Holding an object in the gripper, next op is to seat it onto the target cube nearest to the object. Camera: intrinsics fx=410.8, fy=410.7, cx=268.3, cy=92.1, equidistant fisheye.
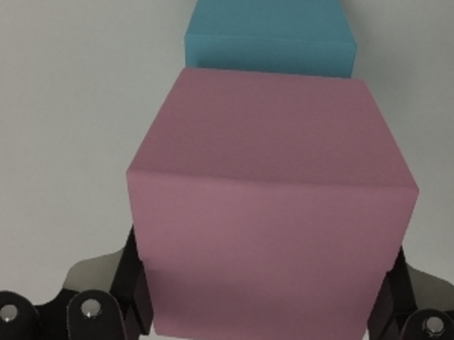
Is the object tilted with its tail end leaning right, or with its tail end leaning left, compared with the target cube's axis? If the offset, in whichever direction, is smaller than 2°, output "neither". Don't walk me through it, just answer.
neither
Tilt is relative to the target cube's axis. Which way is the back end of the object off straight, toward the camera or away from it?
Toward the camera, by 11.8°.
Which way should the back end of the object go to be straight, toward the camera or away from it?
Away from the camera, by 11.8°.
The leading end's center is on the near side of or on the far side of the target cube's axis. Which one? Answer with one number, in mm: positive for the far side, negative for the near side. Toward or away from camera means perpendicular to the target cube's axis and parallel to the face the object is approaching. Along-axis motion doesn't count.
+6.4
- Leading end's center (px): [267, 151]
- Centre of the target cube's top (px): [265, 110]
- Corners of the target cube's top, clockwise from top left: [182, 34], [359, 45], [331, 168], [190, 161]
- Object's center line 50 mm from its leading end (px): [265, 253]
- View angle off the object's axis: 32.1°
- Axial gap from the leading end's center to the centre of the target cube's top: 15.6 mm
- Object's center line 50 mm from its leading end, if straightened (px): [269, 275]
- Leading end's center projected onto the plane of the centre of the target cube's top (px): [267, 123]
